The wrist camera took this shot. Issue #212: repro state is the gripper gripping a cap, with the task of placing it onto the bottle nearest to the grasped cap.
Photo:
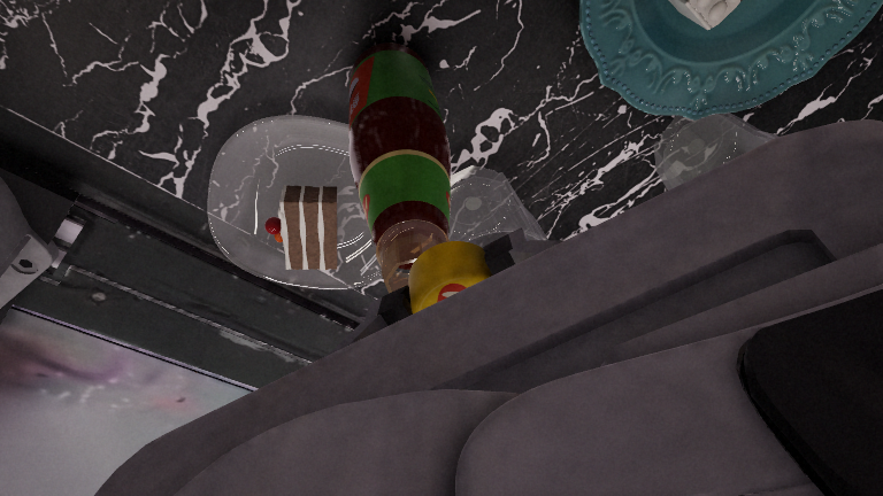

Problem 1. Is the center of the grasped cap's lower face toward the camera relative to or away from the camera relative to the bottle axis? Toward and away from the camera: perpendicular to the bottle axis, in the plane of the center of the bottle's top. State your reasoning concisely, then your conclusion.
Leading end at (452, 276), bottle at (417, 282)
Gap along the axis ≈ 10.9 mm
Pushed straight on, it lands at (448, 256)
Its miss has a component of 20.2 px toward the camera
Scale that way ≈ 1.96 px/mm
Offset = 20.2 / 1.96 = 10.3 mm
Final answer: toward

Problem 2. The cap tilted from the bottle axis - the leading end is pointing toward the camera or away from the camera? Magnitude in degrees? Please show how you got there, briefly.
If it were straight, the cap would be seen about 44° from end-on
It's seen about 40° from end-on
Its rear end leans 44 - 40 = 4° toward the camera, so its leading end points away from the camera
Final answer: away, 4°

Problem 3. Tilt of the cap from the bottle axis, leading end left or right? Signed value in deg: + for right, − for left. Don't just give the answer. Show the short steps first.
Leading end at (452, 276)
10 mm back along its center line: (456, 295)
If it were straight, that would be at (457, 297)
The difference has a component of 0.2 px left
At about 2.98 px/mm, that's 0.2 / 2.98 = 0.1 mm
Its rear end leans asin(0.1 / 10) = 1° that way, so its leading end points right
Final answer: 1

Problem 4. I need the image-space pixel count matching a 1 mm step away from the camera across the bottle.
1.9
